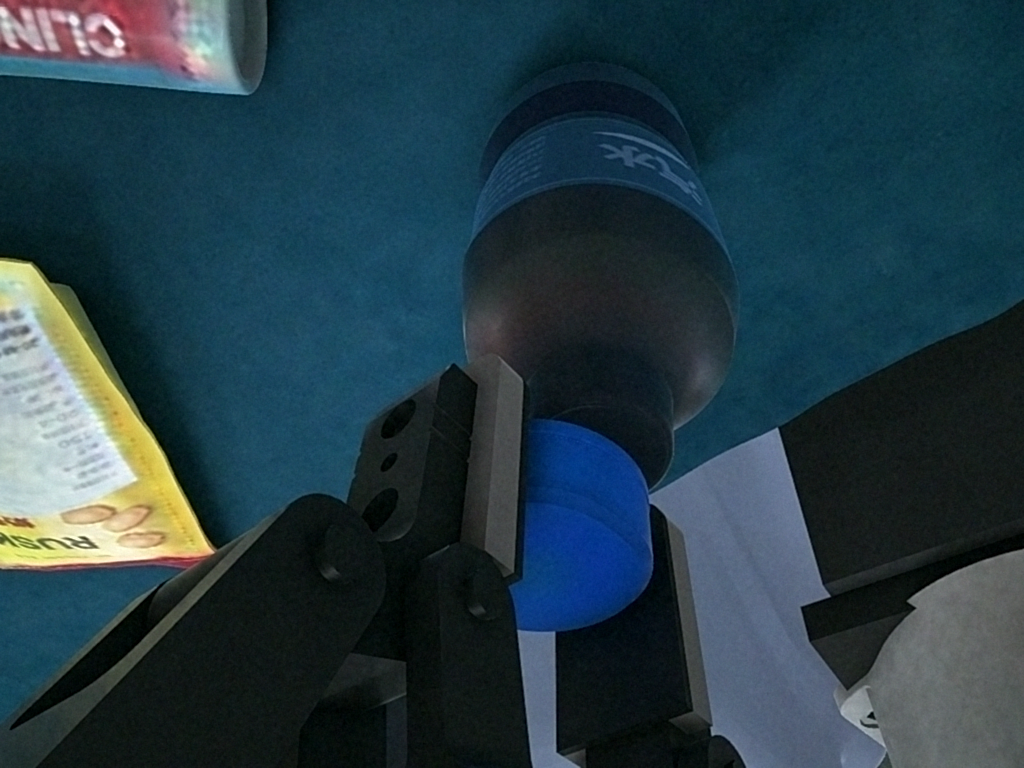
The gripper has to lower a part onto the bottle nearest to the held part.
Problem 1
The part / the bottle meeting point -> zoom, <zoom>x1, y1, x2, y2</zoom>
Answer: <zoom>340, 120, 830, 610</zoom>
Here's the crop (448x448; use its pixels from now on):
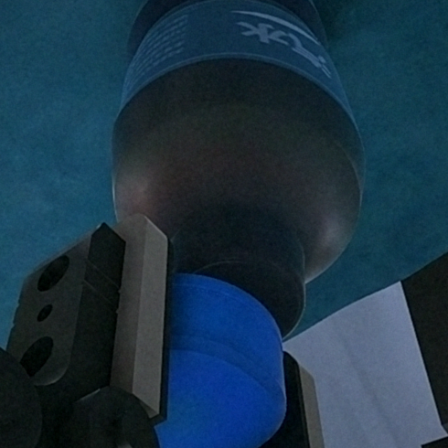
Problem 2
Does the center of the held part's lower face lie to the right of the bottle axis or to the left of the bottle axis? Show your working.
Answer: Leading end at (183, 343), bottle at (234, 309)
Gap along the axis ≈ 18.2 mm
Pushed straight on, it lands at (186, 274)
Its miss has a component of 48.2 px to the left
Scale that way ≈ 5.18 px/mm
Offset = 48.2 / 5.18 = 9.3 mm
Answer: left
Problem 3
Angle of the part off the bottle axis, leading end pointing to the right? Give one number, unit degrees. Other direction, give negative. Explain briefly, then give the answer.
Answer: Leading end at (183, 343)
10 mm back along its center line: (183, 390)
If it were straight, that would be at (181, 388)
The difference has a component of 1.8 px to the right
At about 6.18 px/mm, that's 1.8 / 6.18 = 0.3 mm
Its rear end leans asin(0.3 / 10) = 2° that way, so its leading end points to the left
Answer: -2
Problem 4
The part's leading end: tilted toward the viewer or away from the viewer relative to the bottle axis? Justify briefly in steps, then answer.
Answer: If it were straight, the part would be seen about 46° from end-on
It's seen about 49° from end-on
Its rear end leans 49 - 46 = 3° away from the viewer, so its leading end points toward the viewer
Answer: toward
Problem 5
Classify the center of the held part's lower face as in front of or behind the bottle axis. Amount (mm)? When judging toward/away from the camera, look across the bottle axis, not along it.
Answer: 8.8 mm in front
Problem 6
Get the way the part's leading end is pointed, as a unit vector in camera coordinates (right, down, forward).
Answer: [0.03, -0.66, 0.75]
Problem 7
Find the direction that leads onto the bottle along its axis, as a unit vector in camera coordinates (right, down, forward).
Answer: [0.06, -0.62, 0.78]
